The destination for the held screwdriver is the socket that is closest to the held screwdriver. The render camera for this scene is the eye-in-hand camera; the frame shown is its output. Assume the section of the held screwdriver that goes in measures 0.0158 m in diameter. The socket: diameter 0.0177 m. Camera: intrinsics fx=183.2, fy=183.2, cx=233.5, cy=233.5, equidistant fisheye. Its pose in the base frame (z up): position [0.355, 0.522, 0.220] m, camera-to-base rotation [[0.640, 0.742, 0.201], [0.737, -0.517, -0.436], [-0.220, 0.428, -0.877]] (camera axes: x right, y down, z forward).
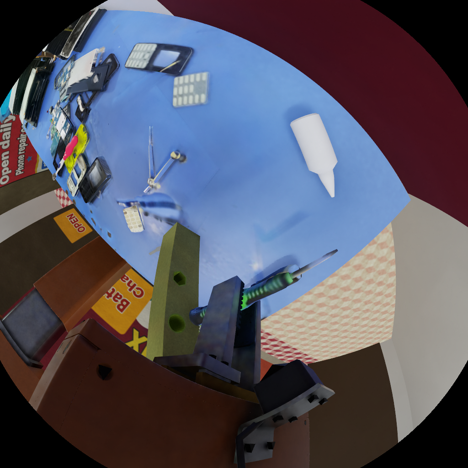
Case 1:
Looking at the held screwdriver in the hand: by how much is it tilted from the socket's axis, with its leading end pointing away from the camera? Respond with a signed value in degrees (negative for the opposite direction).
-8
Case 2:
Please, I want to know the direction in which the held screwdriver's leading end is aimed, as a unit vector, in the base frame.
[-0.08, -0.99, 0.11]
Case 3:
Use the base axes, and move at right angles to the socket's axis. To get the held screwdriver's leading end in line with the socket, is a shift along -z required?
No
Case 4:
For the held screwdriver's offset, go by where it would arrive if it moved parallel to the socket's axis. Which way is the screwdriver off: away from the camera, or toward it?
away
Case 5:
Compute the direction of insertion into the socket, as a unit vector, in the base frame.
[0.00, -1.00, 0.00]
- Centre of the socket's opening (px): [177, 323]
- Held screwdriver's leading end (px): [193, 318]
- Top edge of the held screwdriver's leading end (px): [190, 311]
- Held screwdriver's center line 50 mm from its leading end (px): [239, 300]
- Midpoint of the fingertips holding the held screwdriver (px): [237, 294]
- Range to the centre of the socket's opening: 18.7 cm
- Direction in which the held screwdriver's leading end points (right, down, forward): [-0.81, 0.50, 0.32]
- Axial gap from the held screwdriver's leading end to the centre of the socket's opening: 0.023 m
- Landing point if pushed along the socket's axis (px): [179, 323]
